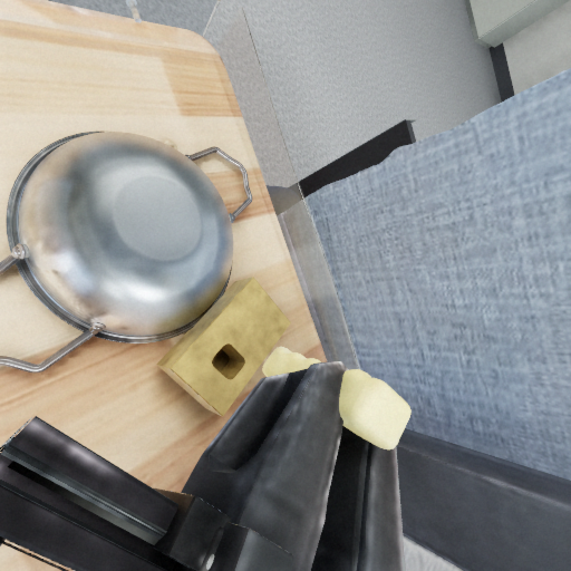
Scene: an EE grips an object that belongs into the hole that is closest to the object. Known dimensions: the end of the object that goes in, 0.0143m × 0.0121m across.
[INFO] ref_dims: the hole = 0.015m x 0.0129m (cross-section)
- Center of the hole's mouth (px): (229,361)
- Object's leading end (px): (280,366)
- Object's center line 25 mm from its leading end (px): (316,382)
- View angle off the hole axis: 28°
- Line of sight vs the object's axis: 27°
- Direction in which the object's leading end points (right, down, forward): [-0.43, 0.05, 0.90]
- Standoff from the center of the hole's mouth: 40.1 mm
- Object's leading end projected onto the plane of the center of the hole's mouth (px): (229,358)

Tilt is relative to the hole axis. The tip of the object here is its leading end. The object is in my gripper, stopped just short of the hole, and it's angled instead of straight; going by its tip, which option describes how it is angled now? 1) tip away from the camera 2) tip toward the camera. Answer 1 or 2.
1

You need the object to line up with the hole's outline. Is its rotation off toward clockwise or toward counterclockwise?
It's off toward counterclockwise.

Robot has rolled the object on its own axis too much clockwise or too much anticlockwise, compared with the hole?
anticlockwise

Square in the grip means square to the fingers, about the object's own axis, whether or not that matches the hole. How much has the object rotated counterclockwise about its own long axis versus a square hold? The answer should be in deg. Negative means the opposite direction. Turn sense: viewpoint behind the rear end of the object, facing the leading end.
3

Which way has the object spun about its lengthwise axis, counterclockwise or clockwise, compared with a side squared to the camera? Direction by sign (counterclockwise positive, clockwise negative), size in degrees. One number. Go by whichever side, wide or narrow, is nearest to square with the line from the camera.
-11

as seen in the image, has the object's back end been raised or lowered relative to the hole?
it's been lowered.

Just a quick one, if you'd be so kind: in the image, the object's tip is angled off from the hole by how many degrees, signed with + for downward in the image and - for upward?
-7°
